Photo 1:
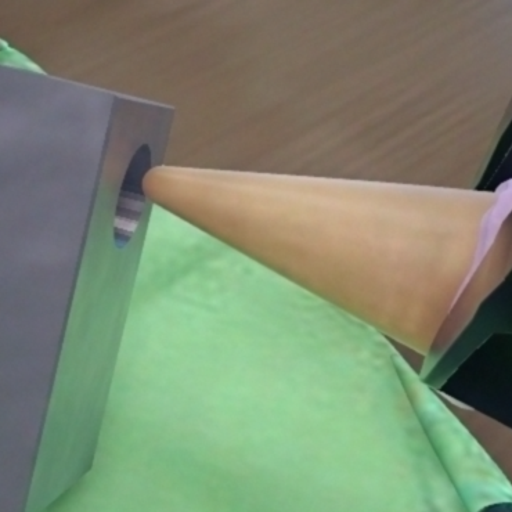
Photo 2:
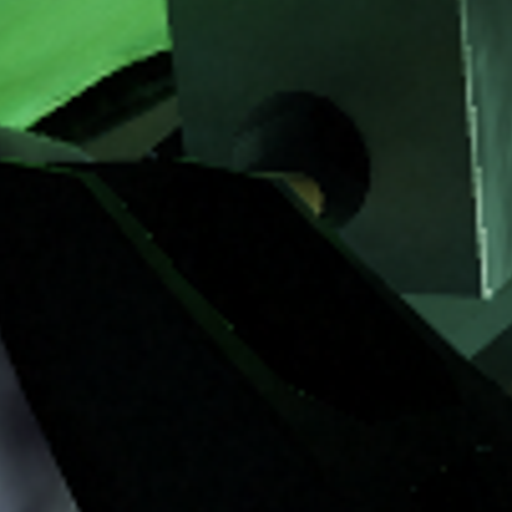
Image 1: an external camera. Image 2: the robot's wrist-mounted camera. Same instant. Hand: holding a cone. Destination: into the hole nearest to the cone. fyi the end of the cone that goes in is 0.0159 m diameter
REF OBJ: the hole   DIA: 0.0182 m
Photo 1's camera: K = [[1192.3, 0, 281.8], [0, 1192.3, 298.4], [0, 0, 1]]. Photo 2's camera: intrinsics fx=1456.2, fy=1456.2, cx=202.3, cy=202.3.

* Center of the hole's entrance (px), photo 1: (133, 196)
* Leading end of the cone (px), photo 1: (143, 179)
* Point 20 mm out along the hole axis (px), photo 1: (246, 226)
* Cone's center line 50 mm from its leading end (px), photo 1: (430, 269)
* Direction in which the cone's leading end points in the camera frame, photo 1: [-0.95, -0.30, 0.07]
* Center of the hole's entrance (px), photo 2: (298, 164)
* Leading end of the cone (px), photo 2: (306, 194)
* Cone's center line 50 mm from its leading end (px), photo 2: (57, 318)
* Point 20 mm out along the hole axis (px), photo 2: (221, 211)
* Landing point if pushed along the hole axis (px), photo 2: (311, 191)
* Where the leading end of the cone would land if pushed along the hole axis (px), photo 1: (135, 177)
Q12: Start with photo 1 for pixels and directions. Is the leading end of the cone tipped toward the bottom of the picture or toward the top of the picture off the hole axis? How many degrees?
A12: Up, 3°
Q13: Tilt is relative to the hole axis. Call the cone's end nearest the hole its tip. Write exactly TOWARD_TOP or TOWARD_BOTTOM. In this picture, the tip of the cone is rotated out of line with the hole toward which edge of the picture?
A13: TOWARD_TOP
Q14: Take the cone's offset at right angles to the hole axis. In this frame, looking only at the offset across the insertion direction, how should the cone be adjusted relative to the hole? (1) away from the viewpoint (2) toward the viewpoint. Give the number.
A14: 1
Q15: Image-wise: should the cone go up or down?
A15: Down
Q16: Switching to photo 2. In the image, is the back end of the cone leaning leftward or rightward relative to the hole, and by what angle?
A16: Leftward, 2°
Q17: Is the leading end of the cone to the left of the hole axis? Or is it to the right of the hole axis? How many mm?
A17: Right, 1.7 mm
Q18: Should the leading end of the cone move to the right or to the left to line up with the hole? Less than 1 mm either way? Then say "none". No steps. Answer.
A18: Left
